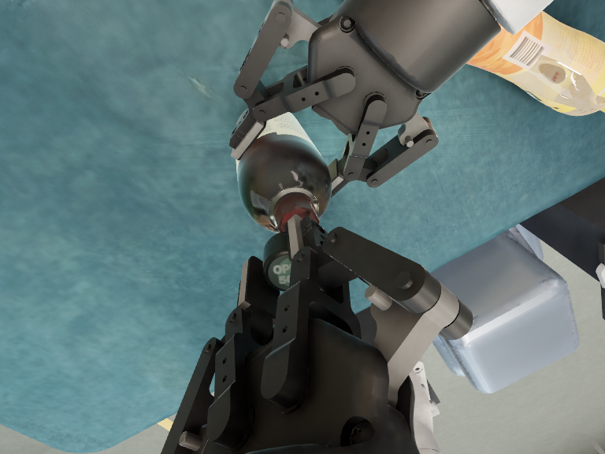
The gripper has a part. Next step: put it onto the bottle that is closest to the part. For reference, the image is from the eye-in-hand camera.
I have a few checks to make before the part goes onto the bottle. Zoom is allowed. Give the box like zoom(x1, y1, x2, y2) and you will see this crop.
zoom(220, 150, 360, 290)
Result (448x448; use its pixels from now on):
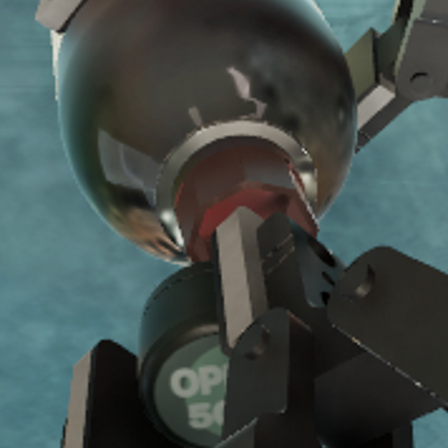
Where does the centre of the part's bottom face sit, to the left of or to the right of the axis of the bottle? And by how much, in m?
Left, 0.0099 m
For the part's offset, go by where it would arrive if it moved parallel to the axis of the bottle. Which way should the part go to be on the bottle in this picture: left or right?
right
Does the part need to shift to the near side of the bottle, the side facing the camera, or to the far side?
near
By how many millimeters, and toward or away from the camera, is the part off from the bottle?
11.0 mm away from the camera.
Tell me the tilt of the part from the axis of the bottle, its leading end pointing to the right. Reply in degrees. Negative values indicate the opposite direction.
6
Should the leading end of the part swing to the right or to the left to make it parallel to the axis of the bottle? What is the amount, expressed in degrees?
Left, 6°
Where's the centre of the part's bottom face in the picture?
(221, 328)
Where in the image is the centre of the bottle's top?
(252, 240)
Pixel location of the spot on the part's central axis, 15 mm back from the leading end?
(225, 378)
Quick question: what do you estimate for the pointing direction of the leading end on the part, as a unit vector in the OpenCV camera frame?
[-0.08, -0.51, 0.86]
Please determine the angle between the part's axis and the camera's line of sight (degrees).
35°
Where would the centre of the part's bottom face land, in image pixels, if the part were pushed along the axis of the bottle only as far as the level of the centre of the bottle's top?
(215, 303)
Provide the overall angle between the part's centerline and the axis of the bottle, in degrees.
6°
